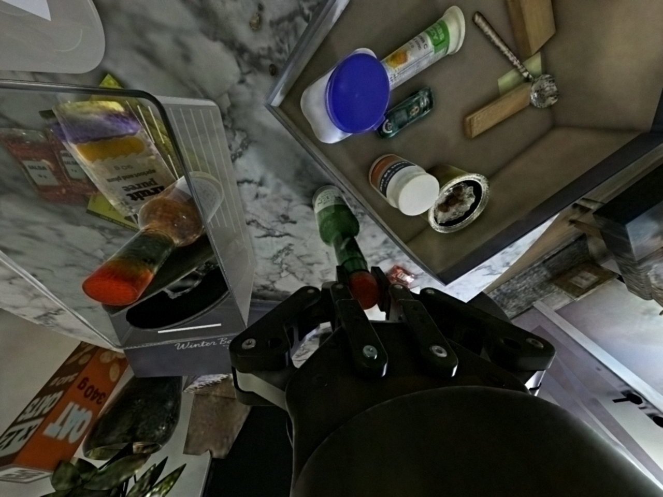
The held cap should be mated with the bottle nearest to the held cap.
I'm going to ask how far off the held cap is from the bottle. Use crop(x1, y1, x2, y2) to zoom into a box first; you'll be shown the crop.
crop(310, 230, 410, 330)
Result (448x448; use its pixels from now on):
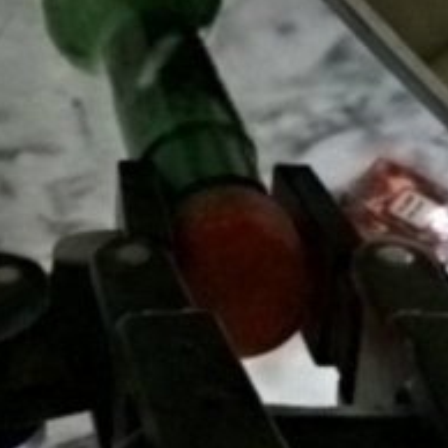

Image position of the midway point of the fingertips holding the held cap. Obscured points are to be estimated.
(209, 208)

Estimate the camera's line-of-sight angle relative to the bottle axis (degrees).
48

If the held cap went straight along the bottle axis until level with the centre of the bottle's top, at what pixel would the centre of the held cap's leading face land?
(213, 220)

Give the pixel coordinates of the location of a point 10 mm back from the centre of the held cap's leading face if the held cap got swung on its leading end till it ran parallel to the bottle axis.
(240, 293)

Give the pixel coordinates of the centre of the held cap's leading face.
(224, 250)

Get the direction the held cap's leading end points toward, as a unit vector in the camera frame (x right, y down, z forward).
[-0.04, -0.30, 0.95]

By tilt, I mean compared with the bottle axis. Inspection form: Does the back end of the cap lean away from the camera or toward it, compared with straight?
The back end leans 19° toward the camera.

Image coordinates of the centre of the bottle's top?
(214, 220)
